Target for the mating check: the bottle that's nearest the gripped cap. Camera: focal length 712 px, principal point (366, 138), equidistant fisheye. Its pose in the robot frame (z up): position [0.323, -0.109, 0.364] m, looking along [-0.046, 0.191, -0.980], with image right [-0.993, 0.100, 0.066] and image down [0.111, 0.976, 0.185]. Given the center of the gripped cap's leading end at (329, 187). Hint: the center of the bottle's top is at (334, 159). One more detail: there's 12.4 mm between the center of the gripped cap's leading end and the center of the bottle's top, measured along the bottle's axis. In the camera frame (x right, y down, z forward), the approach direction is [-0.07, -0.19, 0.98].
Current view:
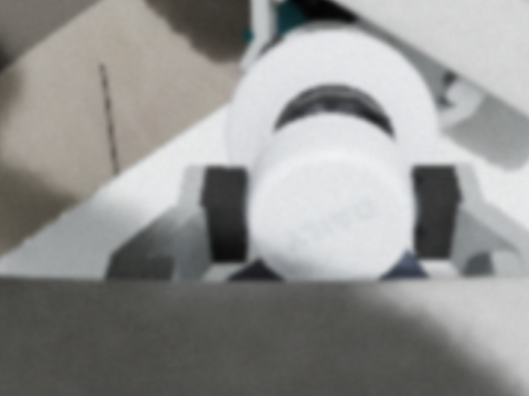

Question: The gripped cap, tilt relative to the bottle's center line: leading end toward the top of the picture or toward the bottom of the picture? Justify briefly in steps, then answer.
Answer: Leading end at (329, 187)
10 mm back along its center line: (330, 208)
If it were straight, that would be at (330, 198)
The difference has a component of 9.8 px toward the bottom of the picture
At about 4.1 px/mm, that's 9.8 / 4.1 = 2.4 mm
Its rear end leans asin(2.4 / 10) = 14° that way, so its leading end points toward the top of the picture
Answer: Up

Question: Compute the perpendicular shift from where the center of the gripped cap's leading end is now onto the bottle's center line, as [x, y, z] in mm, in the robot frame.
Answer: [-2.0, -4.4, 0.0]

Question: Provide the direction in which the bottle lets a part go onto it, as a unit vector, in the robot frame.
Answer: [0.00, 0.00, -1.00]

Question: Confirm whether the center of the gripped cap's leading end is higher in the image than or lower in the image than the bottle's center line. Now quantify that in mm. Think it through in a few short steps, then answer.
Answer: Leading end at (329, 187), bottle at (334, 159)
Gap along the axis ≈ 12.4 mm
Pushed straight on, it lands at (329, 175)
Its miss has a component of 16.8 px toward the bottom of the picture
Scale that way ≈ 3.7 px/mm
Offset = 16.8 / 3.7 = 4.5 mm
Answer: Lower, 4.5 mm

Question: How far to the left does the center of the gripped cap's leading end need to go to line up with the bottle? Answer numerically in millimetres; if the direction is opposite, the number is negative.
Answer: -1.6

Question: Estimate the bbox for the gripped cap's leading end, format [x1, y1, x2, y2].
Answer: [248, 112, 410, 255]

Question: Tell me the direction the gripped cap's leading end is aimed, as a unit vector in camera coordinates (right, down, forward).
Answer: [-0.06, -0.42, 0.91]
